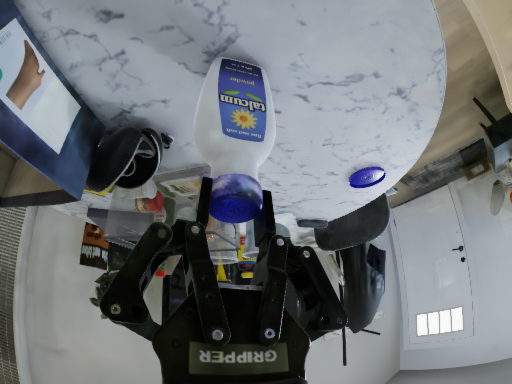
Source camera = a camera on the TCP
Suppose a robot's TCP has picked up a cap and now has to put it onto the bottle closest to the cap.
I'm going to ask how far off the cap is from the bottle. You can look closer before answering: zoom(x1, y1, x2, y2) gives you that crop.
zoom(200, 150, 300, 250)
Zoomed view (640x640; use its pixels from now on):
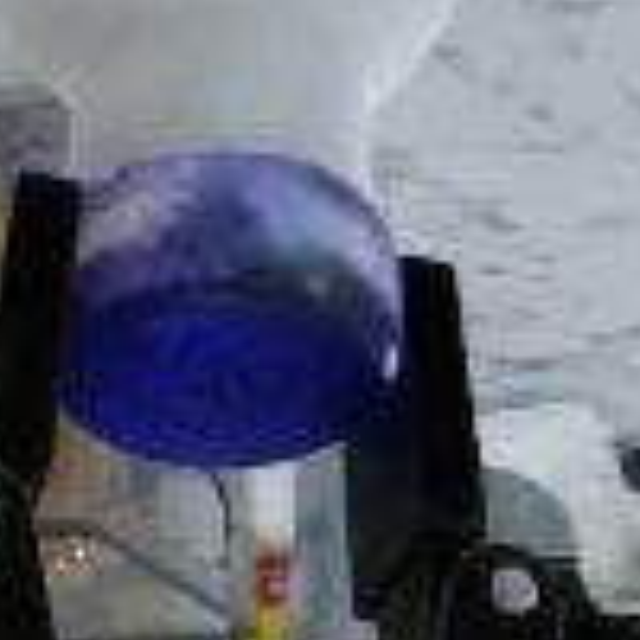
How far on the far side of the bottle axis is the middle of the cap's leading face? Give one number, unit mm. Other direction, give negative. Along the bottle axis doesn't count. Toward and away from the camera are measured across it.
-3
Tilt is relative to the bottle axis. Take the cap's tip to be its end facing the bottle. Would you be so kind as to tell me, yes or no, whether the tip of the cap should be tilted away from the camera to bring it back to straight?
No
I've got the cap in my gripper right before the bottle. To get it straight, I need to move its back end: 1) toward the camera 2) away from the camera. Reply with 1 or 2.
2
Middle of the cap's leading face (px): [221, 268]
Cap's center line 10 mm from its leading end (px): [219, 339]
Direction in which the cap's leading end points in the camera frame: [-0.04, -0.78, 0.62]
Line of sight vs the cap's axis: 51 degrees
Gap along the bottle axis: 7 mm
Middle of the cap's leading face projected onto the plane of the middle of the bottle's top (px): [221, 215]
